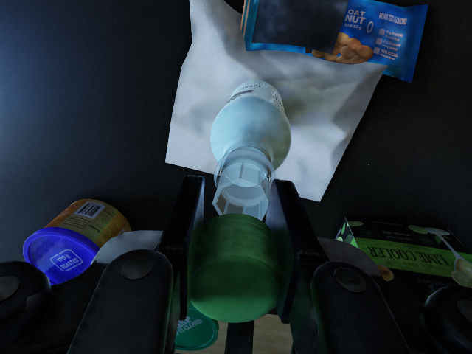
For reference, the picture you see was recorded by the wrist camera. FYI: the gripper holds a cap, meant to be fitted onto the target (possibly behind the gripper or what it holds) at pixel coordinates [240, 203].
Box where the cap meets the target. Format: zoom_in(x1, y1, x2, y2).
zoom_in(100, 140, 300, 340)
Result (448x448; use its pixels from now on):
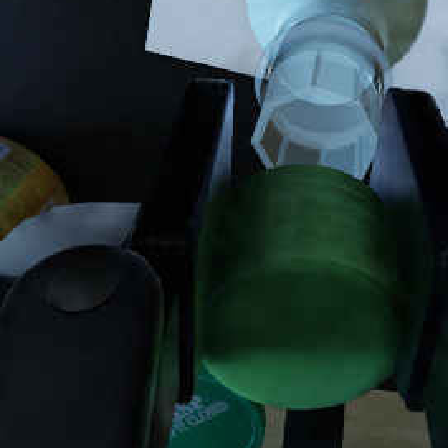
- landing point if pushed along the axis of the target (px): (311, 171)

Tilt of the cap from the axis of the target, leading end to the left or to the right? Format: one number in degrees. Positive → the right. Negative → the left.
-6

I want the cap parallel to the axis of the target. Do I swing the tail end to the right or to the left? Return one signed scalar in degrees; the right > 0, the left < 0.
-6
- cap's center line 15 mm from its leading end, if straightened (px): (288, 328)

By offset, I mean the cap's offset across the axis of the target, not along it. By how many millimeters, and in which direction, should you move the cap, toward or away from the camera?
5.7 mm toward the camera

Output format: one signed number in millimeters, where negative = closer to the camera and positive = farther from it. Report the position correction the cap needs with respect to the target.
-5.7
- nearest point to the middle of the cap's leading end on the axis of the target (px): (304, 207)
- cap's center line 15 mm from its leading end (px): (301, 327)
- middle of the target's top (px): (314, 142)
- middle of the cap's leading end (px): (301, 239)
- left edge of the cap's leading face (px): (209, 231)
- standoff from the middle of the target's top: 16.1 mm

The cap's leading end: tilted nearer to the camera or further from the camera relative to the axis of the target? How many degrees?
further, 1°

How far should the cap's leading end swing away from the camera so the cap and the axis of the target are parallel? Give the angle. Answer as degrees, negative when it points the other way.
-1
